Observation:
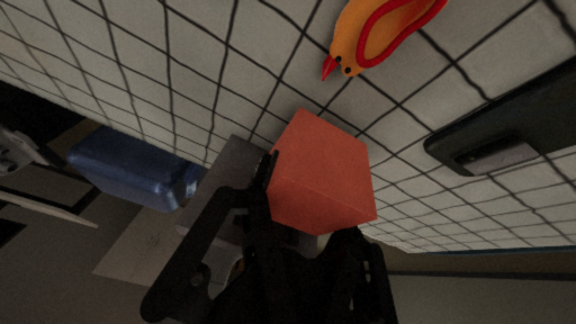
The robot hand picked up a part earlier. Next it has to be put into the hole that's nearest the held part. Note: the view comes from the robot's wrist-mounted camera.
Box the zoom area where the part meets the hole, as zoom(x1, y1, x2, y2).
zoom(190, 150, 350, 310)
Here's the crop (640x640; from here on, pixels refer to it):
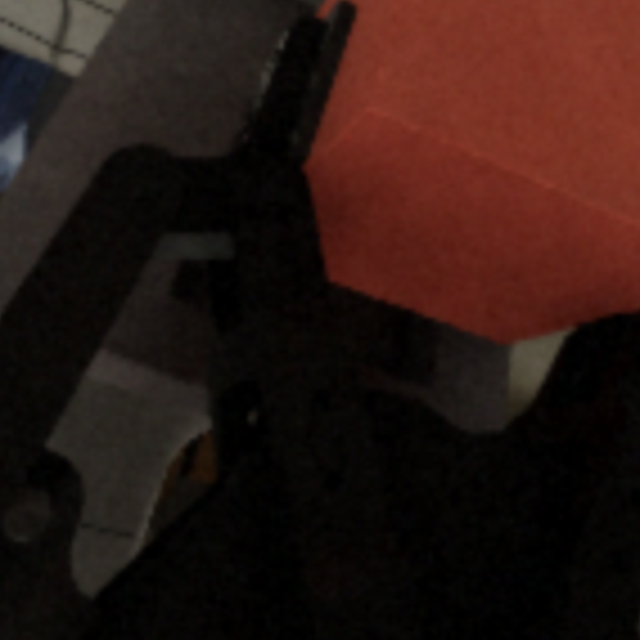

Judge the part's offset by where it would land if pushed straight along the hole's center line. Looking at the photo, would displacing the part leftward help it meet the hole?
Yes

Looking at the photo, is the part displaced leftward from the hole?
No

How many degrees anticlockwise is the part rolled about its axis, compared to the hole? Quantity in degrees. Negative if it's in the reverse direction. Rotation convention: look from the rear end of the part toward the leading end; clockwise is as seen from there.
1

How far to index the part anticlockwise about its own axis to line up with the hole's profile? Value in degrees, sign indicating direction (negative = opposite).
-1

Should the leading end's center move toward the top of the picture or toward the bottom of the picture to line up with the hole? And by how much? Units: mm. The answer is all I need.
Down, 4.2 mm

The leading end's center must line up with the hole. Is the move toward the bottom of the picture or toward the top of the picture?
Down

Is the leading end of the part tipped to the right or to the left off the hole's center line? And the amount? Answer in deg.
Left, 1°

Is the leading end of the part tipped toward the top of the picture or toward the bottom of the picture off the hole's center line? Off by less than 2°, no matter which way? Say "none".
none

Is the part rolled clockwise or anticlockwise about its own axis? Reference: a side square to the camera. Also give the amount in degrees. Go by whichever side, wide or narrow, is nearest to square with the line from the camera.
Anticlockwise, 34°
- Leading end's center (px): (403, 165)
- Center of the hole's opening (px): (344, 210)
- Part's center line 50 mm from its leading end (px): (516, 73)
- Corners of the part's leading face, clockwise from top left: (317, 10), (524, 106), (505, 347), (232, 249)
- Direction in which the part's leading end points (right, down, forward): [-0.44, 0.50, 0.75]
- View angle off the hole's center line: 28°

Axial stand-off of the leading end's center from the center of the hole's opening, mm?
Hard to tell at this size: roughly 22 to 43 mm. A closer look would help.
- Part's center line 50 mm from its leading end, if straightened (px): (515, 76)
